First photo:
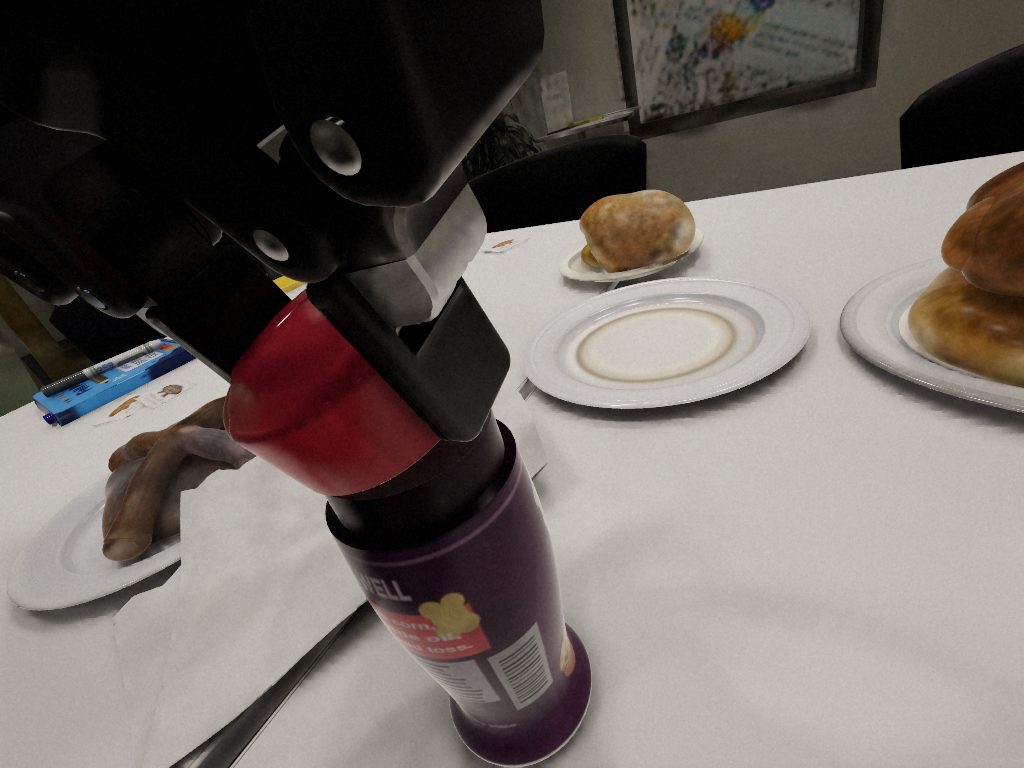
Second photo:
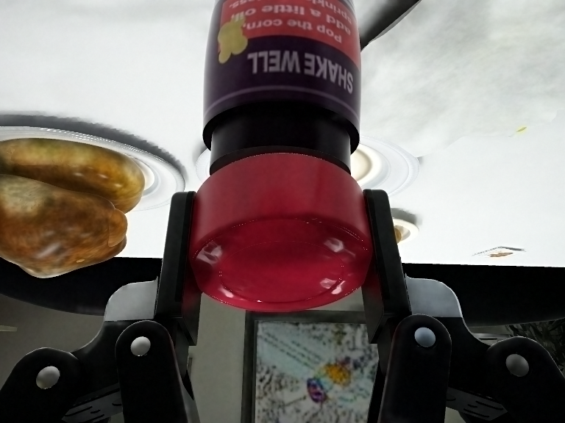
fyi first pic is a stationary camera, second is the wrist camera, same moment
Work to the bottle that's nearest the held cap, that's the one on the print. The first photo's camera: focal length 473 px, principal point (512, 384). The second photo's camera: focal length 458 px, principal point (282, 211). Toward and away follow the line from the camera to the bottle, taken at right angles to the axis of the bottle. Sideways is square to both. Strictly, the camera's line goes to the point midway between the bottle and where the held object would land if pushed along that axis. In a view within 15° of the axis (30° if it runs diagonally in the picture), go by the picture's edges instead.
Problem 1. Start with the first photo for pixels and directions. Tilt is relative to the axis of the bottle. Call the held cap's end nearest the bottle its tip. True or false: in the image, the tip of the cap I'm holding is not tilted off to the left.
True
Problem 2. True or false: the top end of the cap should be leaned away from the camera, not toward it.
True
